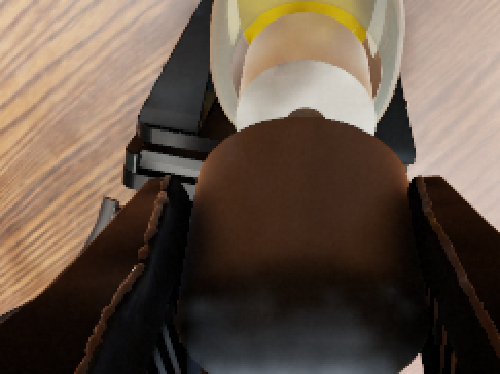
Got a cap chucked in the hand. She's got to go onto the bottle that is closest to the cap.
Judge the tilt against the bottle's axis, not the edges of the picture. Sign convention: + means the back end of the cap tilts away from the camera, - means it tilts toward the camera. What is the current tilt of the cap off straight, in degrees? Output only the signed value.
+9
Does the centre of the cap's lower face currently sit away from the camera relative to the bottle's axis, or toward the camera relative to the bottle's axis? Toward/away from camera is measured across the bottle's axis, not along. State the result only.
Toward
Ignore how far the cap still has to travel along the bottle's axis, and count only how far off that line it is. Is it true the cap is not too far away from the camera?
Yes
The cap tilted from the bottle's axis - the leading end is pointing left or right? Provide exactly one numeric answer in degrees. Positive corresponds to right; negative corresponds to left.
0
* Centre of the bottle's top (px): (305, 126)
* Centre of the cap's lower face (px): (303, 201)
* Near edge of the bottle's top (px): (306, 61)
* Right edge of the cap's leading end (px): (410, 201)
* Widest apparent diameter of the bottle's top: 140 px
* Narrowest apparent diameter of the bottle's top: 121 px
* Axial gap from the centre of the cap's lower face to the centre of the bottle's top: 28 mm
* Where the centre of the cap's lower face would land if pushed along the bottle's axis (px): (304, 116)
